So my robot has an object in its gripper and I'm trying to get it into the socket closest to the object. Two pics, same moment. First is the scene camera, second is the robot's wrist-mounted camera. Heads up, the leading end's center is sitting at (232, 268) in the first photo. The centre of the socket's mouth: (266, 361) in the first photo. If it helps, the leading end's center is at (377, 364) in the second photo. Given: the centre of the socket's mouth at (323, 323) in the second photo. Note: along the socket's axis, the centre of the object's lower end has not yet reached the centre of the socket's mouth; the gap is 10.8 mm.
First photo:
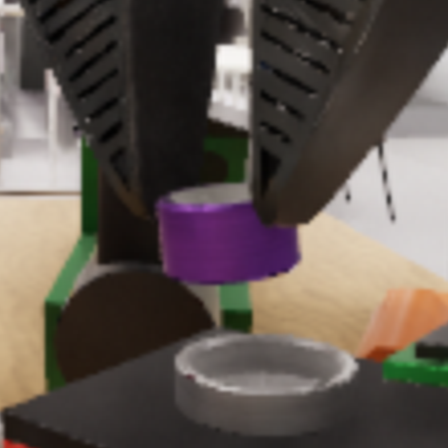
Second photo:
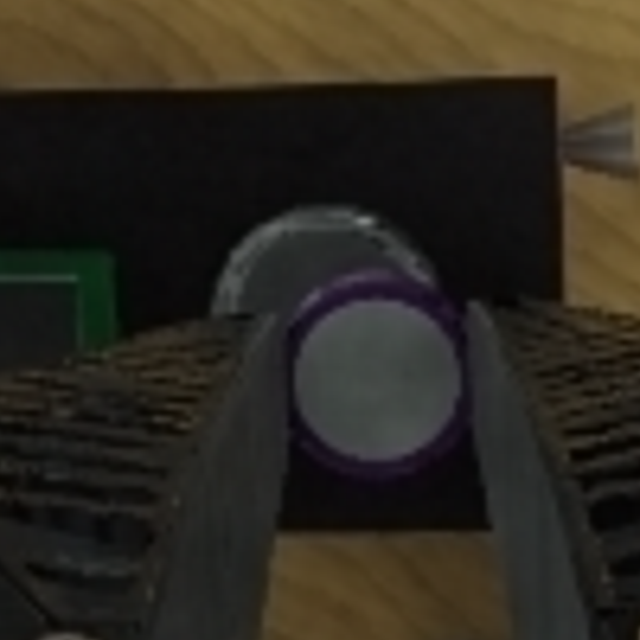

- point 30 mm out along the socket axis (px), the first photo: (271, 129)
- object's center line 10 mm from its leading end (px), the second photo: (376, 380)
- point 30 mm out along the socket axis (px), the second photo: (270, 382)
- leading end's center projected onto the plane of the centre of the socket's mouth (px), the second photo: (390, 344)
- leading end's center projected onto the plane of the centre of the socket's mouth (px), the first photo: (232, 346)

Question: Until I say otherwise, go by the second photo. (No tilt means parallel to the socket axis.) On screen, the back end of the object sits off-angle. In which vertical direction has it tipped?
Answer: Up

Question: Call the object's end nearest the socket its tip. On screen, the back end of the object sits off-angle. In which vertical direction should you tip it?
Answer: Down

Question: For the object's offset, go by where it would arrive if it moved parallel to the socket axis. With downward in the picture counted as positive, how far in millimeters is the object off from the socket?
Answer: +2 mm

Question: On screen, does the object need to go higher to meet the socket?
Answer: Yes

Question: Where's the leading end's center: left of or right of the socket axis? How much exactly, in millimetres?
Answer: right, 7 mm

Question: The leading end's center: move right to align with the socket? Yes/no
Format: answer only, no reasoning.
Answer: no
